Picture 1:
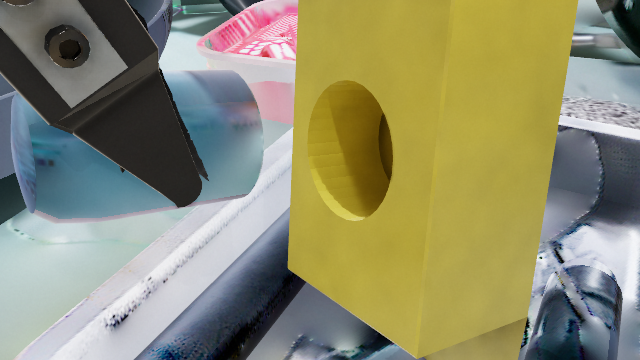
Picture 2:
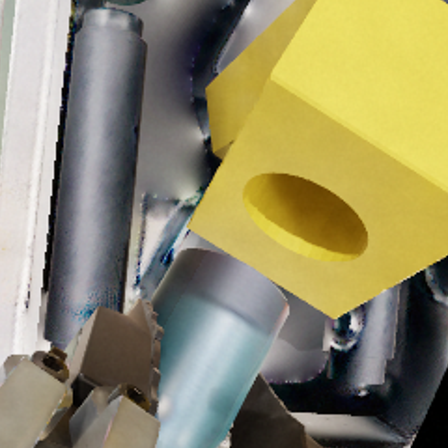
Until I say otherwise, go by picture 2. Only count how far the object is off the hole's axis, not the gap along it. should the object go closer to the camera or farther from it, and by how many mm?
farther from the camera, 5.5 mm

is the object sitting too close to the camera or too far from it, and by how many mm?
too close to the camera, 5.5 mm

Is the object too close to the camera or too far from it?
Too close

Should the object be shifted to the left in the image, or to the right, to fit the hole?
It should be shifted to the right.

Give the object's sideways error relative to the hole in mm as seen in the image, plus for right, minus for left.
-7.4 mm
